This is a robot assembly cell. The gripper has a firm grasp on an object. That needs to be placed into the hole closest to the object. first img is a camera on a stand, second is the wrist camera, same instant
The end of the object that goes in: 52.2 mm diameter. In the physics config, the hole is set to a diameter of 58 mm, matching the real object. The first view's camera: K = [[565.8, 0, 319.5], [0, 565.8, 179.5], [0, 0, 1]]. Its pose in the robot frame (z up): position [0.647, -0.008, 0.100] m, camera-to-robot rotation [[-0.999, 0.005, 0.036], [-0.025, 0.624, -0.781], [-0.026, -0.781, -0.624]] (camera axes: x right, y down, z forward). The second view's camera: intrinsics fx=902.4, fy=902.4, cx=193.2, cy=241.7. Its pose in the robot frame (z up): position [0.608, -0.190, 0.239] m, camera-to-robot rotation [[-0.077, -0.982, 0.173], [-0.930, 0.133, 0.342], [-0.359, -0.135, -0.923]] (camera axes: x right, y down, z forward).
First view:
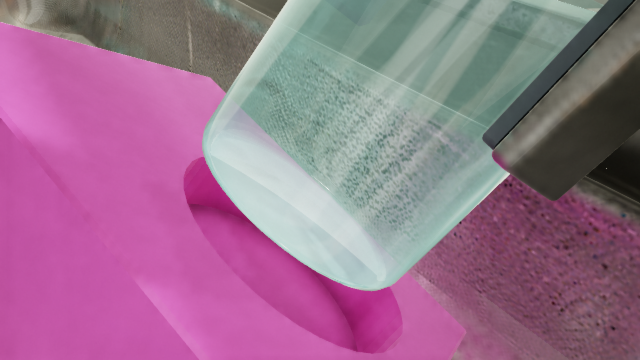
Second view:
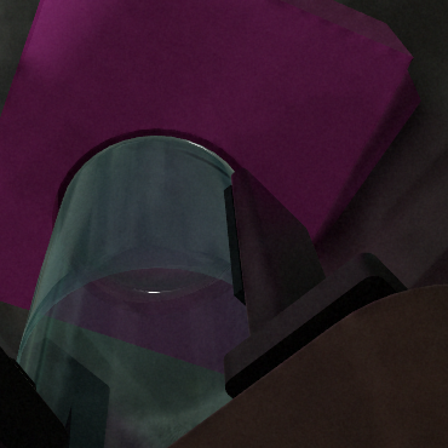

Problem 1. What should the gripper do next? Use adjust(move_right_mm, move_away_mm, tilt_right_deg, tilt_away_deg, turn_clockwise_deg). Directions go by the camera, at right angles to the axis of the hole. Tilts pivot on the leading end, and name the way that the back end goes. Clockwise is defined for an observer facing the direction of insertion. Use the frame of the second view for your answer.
adjust(0.3, 5.5, -1, 0, 0)
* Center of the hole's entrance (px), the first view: [299, 244]
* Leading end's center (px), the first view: [298, 206]
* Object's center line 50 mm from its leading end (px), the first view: [458, 14]
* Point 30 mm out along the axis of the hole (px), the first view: [389, 139]
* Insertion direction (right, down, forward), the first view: [-0.62, 0.74, 0.27]
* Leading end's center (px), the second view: [156, 220]
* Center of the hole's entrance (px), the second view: [157, 226]
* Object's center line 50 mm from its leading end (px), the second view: [157, 326]
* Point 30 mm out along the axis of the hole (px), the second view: [156, 283]
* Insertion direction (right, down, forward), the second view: [-0.03, -0.48, 0.88]
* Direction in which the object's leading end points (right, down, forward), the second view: [-0.04, -0.49, 0.87]
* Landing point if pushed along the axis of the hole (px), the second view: [156, 209]
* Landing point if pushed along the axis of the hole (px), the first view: [279, 229]
